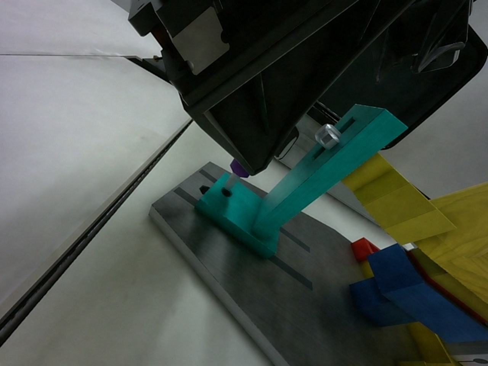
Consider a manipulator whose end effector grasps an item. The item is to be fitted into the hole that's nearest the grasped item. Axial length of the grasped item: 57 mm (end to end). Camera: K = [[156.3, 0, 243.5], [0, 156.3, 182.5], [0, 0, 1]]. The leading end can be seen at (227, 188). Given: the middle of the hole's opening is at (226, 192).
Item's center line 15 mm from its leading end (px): (234, 177)
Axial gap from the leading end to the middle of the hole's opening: 3.9 mm
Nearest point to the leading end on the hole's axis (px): (228, 189)
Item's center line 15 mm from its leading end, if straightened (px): (235, 177)
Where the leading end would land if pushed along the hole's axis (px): (225, 190)
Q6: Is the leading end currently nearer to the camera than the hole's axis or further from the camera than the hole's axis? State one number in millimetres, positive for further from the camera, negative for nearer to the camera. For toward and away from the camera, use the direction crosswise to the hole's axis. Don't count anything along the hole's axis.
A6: 0.0
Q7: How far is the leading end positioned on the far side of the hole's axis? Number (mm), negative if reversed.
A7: 0.0
